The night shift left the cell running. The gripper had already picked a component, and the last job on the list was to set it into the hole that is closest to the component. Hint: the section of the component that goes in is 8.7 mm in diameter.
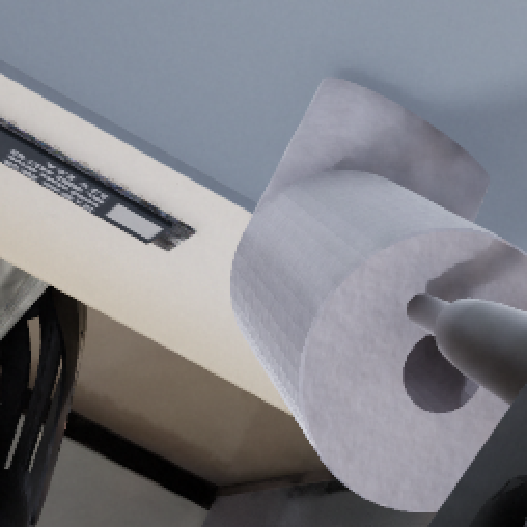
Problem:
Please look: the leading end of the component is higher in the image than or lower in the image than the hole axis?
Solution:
Higher
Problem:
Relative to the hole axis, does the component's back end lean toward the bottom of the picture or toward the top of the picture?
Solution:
Up
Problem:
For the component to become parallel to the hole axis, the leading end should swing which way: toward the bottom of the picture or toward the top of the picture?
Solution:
Up
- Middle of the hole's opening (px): (443, 371)
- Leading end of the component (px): (422, 309)
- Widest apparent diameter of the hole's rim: 86 px
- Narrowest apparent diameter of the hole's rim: 77 px
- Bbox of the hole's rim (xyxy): [403, 329, 483, 413]
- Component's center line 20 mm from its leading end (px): (471, 333)
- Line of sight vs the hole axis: 23°
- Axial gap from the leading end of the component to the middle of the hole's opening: 3.1 mm
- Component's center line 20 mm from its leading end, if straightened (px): (473, 350)
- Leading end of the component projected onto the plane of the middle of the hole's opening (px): (415, 304)
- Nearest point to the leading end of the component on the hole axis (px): (451, 378)
